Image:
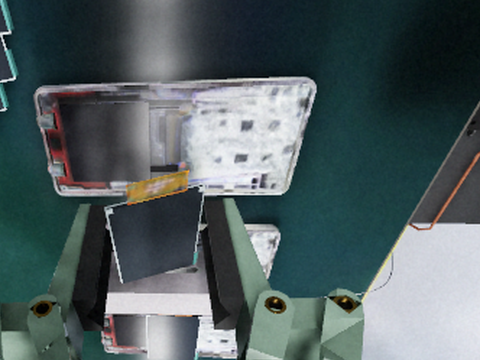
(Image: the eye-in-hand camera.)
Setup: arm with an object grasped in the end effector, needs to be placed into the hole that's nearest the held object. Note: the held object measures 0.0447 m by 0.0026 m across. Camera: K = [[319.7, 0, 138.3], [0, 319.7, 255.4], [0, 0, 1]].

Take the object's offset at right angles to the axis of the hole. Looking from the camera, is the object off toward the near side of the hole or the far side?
Near side
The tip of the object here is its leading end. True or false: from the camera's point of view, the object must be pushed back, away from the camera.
True
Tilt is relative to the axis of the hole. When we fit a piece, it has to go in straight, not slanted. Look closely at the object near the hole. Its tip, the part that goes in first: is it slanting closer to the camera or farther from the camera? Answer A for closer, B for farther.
A
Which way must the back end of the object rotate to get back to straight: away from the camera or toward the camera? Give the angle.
Toward the camera, 9°
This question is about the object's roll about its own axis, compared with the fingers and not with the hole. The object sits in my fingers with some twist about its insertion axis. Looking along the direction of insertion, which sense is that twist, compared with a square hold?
Counterclockwise
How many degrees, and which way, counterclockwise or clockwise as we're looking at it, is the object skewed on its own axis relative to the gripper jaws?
16 degrees counterclockwise
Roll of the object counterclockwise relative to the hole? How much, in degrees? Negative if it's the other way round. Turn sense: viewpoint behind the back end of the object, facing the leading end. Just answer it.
18
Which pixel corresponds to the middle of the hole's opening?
(158, 270)
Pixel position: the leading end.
(159, 272)
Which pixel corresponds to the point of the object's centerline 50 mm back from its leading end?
(157, 214)
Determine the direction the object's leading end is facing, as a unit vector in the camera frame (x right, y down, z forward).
[0.08, 0.55, 0.83]
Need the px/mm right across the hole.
1.7
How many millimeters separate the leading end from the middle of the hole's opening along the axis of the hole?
2 mm
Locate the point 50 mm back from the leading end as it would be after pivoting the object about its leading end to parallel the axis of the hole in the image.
(157, 229)
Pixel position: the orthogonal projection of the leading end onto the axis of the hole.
(158, 268)
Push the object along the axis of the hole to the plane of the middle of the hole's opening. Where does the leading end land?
(159, 273)
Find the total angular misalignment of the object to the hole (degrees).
9°
